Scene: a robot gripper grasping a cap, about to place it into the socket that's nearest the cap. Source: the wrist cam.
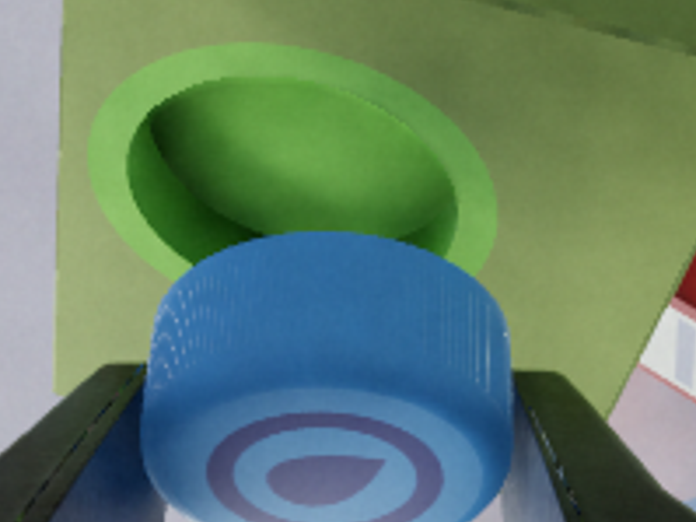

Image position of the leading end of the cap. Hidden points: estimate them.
(332, 347)
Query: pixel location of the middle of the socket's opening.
(291, 199)
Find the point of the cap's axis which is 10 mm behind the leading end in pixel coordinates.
(327, 438)
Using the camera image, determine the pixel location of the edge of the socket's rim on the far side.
(270, 298)
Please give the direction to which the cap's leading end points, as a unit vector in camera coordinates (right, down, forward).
[0.00, -0.75, 0.66]
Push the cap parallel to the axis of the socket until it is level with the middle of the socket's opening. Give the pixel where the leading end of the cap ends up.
(365, 198)
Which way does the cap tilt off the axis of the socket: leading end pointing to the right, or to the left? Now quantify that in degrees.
7° left
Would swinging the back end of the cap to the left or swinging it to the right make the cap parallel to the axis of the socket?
left
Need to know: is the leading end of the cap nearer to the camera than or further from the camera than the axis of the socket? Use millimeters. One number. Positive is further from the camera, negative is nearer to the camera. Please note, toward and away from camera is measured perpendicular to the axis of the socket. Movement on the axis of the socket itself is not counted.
-2.7
